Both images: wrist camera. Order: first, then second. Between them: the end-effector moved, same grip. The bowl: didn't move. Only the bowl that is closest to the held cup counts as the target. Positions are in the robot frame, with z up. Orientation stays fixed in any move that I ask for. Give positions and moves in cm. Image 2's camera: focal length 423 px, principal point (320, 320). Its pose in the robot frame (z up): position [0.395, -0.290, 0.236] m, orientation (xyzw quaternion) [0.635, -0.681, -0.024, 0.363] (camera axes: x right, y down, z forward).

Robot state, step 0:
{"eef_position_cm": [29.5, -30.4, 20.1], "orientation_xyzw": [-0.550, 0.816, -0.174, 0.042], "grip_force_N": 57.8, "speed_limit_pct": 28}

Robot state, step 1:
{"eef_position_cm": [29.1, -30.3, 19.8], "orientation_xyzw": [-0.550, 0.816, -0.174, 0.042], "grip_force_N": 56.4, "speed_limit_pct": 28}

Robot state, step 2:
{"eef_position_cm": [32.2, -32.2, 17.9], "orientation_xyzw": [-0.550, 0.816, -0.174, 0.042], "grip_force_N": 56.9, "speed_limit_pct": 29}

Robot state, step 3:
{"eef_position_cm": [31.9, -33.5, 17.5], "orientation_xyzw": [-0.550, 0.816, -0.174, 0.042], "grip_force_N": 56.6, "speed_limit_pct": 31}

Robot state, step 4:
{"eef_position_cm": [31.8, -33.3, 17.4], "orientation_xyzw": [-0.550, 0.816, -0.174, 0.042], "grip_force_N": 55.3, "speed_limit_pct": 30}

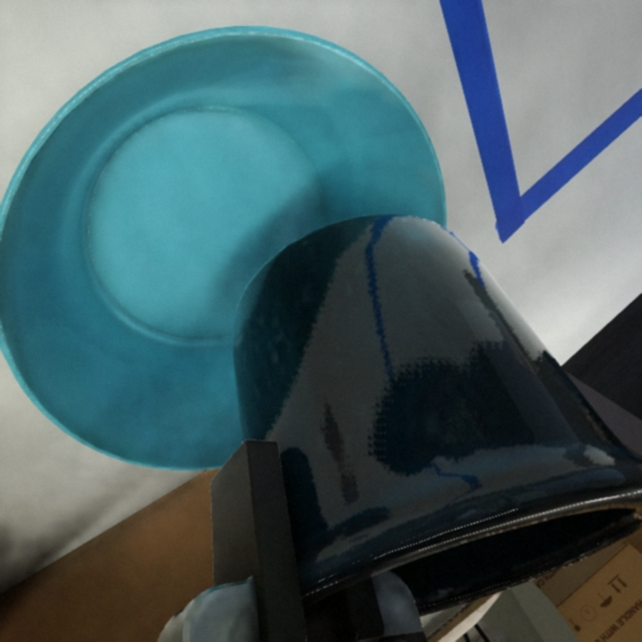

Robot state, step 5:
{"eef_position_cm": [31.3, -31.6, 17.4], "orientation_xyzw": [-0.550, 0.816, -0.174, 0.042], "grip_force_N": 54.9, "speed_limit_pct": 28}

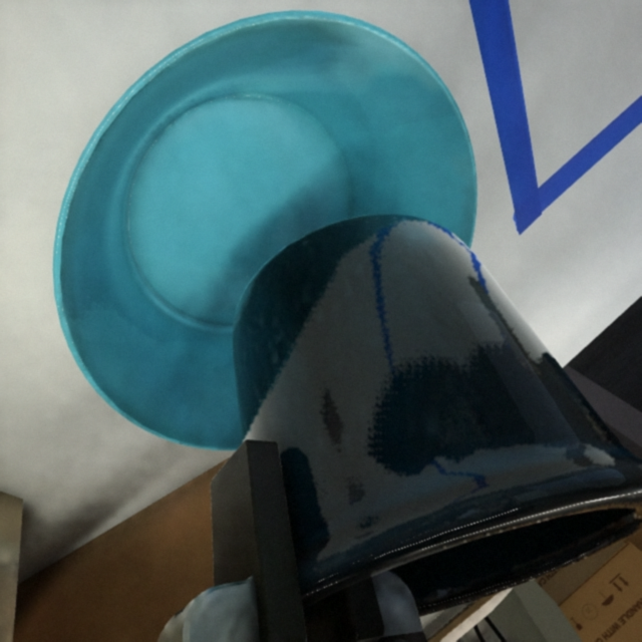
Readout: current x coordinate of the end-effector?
31.3 cm

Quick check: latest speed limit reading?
28%

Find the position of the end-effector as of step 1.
[29.1, -30.3, 19.8]
